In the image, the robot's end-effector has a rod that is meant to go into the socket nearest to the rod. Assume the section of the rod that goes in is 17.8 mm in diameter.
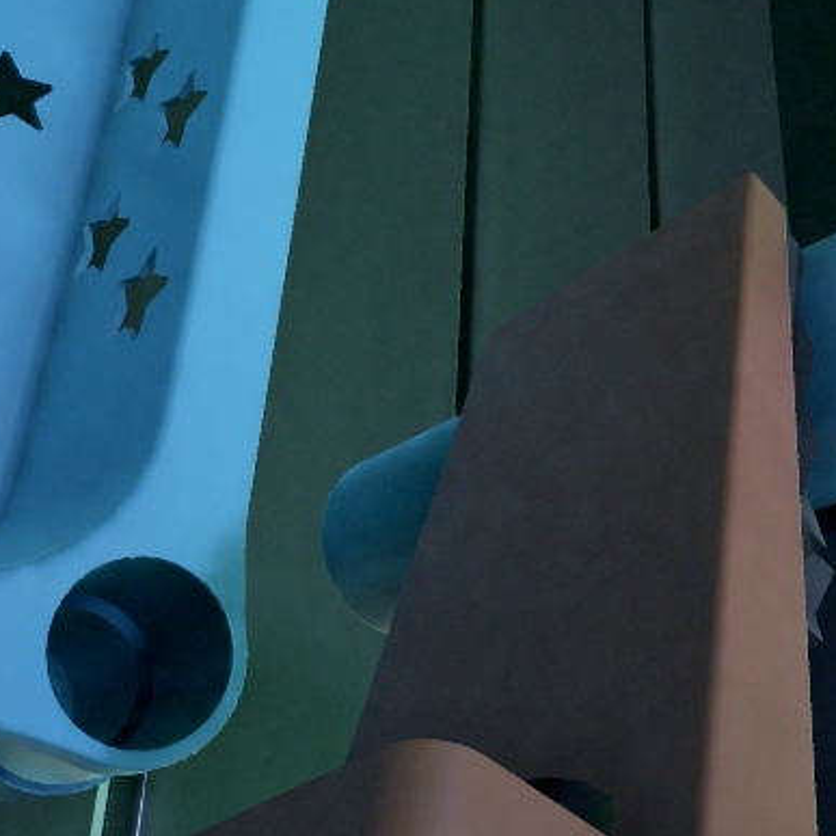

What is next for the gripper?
Swing the rod's rear end 6° closer to the camera, pivoting on its leading end. Move the rod 0.5 mm down in the image and 12.7 mm closer to the camera. Then push it straight in.
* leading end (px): (387, 550)
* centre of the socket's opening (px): (145, 650)
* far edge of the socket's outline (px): (227, 618)
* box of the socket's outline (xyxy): [47, 556, 232, 750]
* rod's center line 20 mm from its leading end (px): (537, 490)
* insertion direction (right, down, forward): [-0.72, 0.33, 0.61]
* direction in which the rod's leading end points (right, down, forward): [-0.78, 0.35, 0.52]
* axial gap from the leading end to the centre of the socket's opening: 25.7 mm
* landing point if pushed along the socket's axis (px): (249, 604)
